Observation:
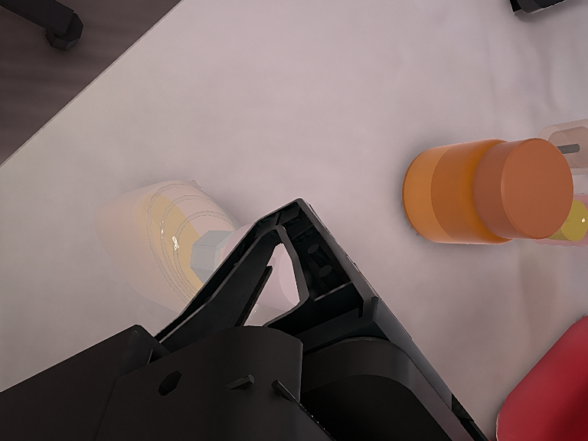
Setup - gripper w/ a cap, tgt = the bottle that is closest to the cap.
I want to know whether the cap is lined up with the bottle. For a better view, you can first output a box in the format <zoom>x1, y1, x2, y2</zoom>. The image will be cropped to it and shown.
<zoom>180, 210, 310, 340</zoom>
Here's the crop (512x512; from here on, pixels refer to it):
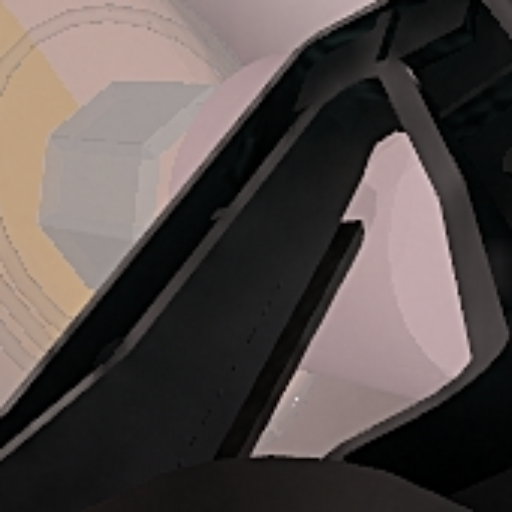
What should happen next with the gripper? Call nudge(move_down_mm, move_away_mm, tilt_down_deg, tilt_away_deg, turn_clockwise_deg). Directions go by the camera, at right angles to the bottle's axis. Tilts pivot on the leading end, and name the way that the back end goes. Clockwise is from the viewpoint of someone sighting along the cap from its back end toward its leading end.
nudge(0.2, -2.5, 0, -10, 0)
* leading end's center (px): (302, 206)
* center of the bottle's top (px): (244, 202)
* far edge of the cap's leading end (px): (427, 222)
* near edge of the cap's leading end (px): (168, 189)
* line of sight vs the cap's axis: 34.3°
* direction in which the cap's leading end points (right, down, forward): [-0.61, -0.02, 0.80]
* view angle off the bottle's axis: 22.9°
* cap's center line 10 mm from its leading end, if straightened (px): (367, 215)
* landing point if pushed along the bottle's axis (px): (277, 203)
